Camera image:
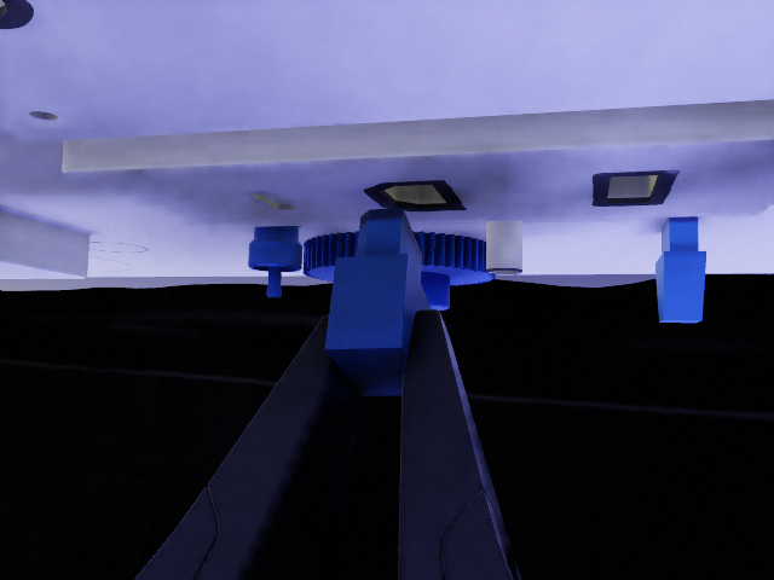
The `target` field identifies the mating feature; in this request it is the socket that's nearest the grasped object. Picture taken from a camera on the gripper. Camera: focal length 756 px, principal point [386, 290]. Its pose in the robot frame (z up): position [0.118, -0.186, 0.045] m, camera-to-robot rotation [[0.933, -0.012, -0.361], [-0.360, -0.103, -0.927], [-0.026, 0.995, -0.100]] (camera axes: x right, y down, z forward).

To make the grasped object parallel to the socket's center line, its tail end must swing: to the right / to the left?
Right

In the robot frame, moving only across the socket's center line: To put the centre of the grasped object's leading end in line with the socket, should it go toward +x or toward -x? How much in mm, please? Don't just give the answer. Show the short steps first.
Move to the right ≈ 4.0 mm, along [0.94, -0.34, 0.00]
Move away from the viewer ≈ 0.1 mm, along [-0.34, -0.94, 0.00]
x: 4.0 × 0.94 + 0.1 × -0.34 = 3.7 mm
=> +x, 3.7 mm

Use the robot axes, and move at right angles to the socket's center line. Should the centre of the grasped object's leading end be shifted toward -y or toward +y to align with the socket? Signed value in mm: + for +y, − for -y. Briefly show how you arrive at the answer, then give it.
Move to the right ≈ 4.0 mm, along [0.94, -0.34, 0.00]
Move away from the viewer ≈ 0.1 mm, along [-0.34, -0.94, 0.00]
y: 4.0 × -0.34 + 0.1 × -0.94 = -1.5 mm
=> -1.5

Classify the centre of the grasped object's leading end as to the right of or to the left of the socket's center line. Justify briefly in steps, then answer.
Leading end at [391, 234], socket at [414, 197]
Gap along the axis ≈ 6.7 mm
Pushed straight in, it lands at [392, 197]
Its miss has a component of 22.4 px to the left
Scale that way ≈ 5.57 px/mm
Offset = 22.4 / 5.57 = 4.0 mm
=> Left

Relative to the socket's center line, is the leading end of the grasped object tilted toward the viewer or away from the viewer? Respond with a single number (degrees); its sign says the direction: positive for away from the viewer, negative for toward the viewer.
22

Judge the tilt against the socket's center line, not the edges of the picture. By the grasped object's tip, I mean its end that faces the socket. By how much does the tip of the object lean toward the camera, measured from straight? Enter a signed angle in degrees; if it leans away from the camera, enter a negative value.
-22°

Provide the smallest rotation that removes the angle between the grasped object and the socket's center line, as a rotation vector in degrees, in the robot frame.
[21, -5, 0]

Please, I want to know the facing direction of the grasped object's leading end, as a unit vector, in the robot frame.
[-0.08, -0.36, -0.93]

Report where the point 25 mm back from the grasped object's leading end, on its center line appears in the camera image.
[380, 364]

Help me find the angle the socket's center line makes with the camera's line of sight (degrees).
77°
